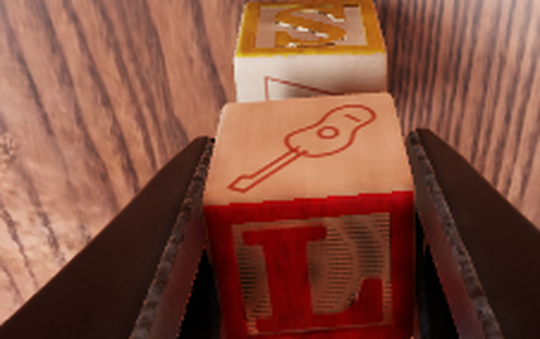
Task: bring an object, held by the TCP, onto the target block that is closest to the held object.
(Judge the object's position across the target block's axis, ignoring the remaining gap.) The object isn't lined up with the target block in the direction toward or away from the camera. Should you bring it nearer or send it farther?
Nearer

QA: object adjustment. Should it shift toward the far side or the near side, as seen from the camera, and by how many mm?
Near side, 1.6 mm

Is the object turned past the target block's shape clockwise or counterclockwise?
counterclockwise

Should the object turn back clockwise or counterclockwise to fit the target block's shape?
clockwise

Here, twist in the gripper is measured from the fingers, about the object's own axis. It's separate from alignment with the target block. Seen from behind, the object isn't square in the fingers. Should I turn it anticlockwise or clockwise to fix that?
clockwise

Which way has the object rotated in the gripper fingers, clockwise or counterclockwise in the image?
Counterclockwise

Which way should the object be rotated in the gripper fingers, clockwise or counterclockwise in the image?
Clockwise
